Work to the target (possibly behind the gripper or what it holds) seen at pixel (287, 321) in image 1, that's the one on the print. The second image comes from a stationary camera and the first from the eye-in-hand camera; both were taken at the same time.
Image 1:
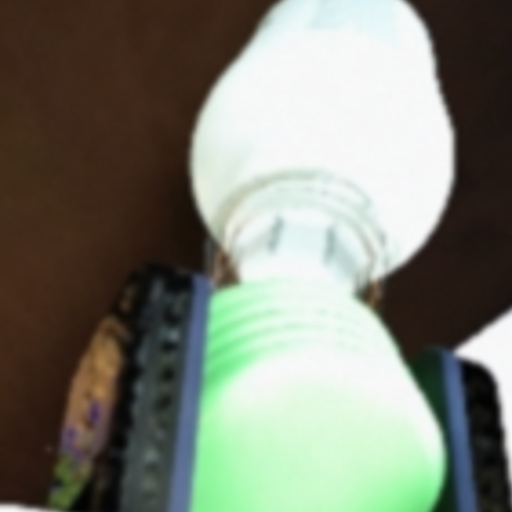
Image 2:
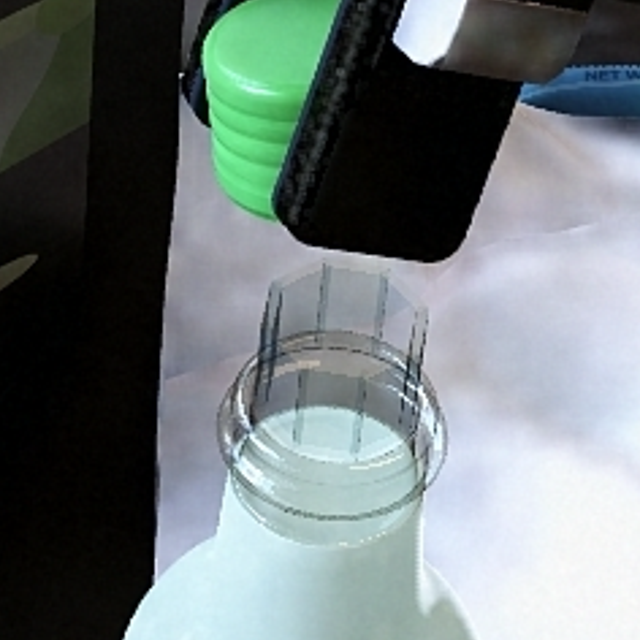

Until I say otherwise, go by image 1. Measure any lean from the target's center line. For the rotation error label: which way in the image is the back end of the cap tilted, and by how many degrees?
Right, 15°
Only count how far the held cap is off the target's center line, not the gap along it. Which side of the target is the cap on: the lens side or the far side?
the lens side
